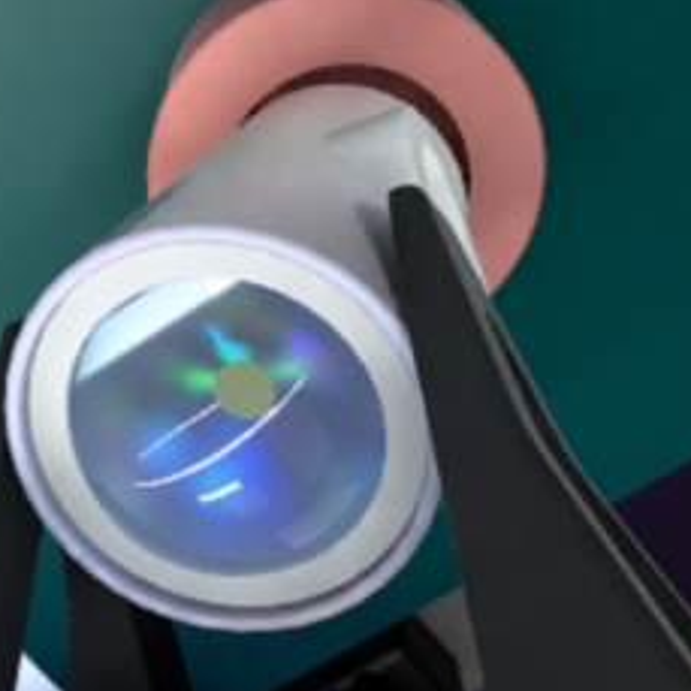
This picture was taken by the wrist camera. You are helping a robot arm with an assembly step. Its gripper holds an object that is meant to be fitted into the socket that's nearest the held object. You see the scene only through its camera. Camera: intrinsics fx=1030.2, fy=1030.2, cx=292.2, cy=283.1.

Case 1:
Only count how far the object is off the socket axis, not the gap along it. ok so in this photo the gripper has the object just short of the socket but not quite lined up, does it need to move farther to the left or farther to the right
farther to the right
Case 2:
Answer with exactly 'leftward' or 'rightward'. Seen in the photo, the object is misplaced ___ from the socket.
leftward
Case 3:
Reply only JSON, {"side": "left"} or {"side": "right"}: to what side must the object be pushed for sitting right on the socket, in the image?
{"side": "right"}
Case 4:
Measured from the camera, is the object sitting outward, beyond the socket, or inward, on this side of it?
Outward
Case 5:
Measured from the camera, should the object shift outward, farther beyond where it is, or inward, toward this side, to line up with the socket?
Inward
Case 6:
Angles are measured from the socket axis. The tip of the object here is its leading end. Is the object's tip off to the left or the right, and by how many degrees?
The right, 10°
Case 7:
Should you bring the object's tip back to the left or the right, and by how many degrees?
The left, 10°
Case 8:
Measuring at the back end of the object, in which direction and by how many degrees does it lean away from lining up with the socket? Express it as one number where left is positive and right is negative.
+10°
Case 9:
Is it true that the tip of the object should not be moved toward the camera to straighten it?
No
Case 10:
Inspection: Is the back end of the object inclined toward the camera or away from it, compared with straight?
The back end is inclined 9° toward the camera.
